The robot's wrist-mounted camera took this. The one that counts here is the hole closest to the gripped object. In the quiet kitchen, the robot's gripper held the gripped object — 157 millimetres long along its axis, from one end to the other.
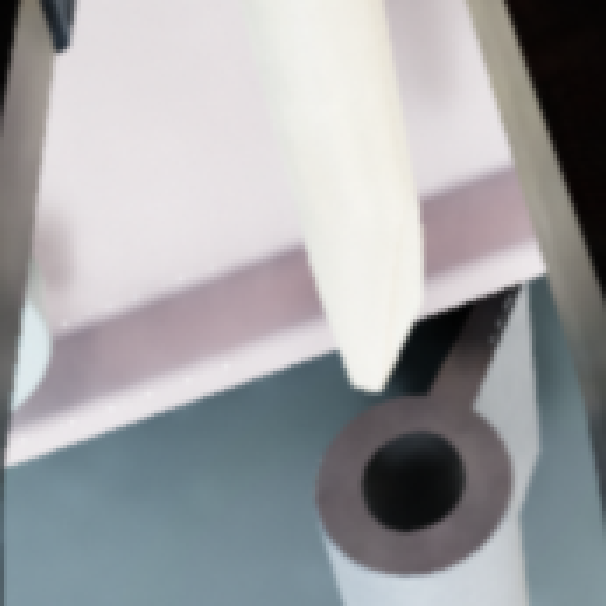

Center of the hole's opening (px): [413, 480]
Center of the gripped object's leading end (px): [388, 345]
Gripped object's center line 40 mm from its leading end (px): [330, 85]
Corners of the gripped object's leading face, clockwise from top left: [394, 298], [424, 305], [382, 396], [350, 387]
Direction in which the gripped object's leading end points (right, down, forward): [0.11, 0.77, 0.63]
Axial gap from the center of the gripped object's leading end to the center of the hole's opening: 24 mm
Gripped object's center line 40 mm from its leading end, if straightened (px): [335, 80]
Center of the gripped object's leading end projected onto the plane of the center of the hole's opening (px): [412, 460]
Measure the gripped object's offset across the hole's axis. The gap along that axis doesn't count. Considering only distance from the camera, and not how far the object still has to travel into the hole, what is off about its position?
It is too far from the camera
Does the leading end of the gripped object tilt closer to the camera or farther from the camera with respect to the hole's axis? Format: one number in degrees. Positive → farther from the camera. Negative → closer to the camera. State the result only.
1
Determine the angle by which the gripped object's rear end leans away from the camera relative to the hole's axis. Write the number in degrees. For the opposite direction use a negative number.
-1
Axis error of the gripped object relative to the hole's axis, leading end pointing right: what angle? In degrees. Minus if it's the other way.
1
